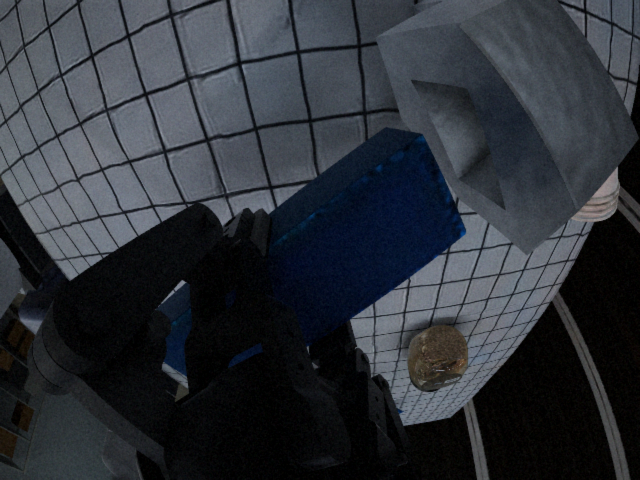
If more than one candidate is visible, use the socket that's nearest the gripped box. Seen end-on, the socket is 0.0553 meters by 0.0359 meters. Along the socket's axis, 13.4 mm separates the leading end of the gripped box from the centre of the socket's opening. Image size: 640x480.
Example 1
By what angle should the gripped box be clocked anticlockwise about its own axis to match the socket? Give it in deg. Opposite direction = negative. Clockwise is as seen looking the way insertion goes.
-6.9

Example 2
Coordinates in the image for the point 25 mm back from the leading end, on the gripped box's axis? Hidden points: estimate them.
[388, 209]

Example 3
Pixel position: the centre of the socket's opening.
[462, 144]

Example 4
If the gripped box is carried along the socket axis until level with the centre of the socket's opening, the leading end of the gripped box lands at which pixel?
[450, 162]

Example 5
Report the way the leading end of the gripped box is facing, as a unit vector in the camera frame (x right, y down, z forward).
[0.80, -0.59, -0.11]

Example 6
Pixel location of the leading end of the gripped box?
[429, 178]

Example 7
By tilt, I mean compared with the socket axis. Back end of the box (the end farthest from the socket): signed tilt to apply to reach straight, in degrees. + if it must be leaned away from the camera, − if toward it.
4.3°

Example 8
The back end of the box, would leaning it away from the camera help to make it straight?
Yes

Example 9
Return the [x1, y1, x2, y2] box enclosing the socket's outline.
[410, 79, 506, 213]

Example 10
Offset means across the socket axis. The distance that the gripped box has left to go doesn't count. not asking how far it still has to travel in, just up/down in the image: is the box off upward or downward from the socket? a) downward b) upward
a

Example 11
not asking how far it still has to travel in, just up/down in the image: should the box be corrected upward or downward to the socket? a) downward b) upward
b

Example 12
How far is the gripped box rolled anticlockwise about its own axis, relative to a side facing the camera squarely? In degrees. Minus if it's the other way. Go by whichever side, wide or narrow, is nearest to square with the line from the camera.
-29.8

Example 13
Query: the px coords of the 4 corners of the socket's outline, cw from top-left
[410, 79], [467, 88], [506, 213], [457, 178]

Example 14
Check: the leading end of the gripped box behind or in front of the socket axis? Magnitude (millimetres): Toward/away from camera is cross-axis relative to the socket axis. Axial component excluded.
24.9 mm behind

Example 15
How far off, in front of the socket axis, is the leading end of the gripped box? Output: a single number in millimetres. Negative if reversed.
-24.9
